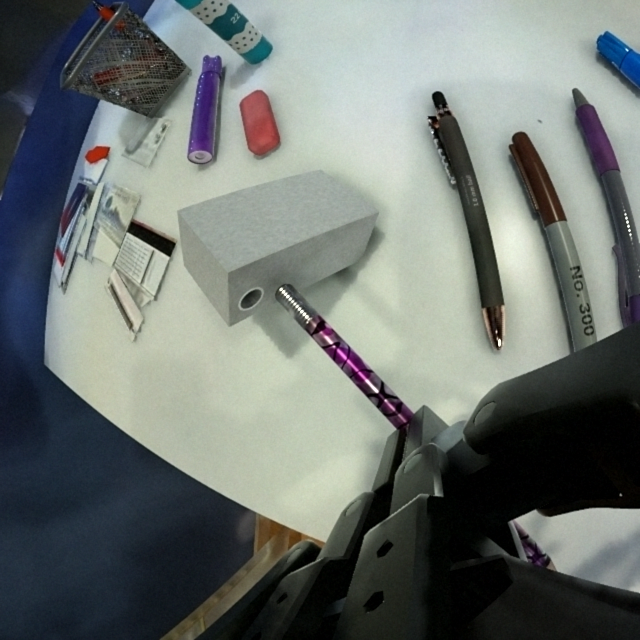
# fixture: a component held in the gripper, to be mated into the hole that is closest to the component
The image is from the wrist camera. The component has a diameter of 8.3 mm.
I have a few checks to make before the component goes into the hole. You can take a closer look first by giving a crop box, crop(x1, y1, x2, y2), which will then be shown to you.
crop(210, 260, 340, 390)
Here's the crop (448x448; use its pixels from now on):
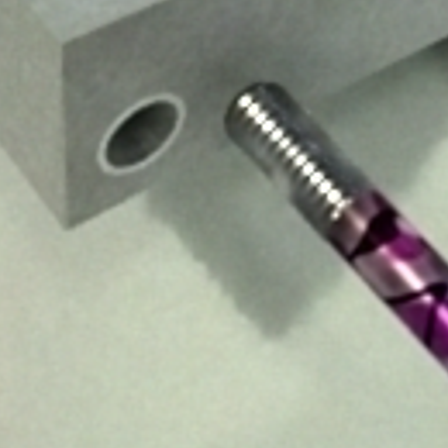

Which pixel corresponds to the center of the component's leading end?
[249, 105]

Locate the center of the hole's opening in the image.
[142, 134]

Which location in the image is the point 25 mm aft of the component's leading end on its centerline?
[393, 259]

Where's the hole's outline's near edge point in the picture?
[124, 118]

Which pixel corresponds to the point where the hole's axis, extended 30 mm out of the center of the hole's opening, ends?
[310, 329]

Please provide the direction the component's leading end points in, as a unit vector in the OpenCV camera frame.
[-0.64, -0.68, 0.35]

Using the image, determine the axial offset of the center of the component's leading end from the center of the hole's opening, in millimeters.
3.9 mm

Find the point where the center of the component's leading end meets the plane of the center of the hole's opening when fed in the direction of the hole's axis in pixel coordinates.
[228, 83]

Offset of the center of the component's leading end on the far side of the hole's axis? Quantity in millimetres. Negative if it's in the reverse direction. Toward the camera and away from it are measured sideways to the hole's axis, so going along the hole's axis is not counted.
4.4

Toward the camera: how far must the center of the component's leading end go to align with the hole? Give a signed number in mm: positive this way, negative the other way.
4.4

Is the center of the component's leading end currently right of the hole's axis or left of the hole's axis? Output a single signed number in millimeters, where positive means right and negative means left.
11.2

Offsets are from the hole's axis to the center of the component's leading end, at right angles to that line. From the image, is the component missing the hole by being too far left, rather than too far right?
No

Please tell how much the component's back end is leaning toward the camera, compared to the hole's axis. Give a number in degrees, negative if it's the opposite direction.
0
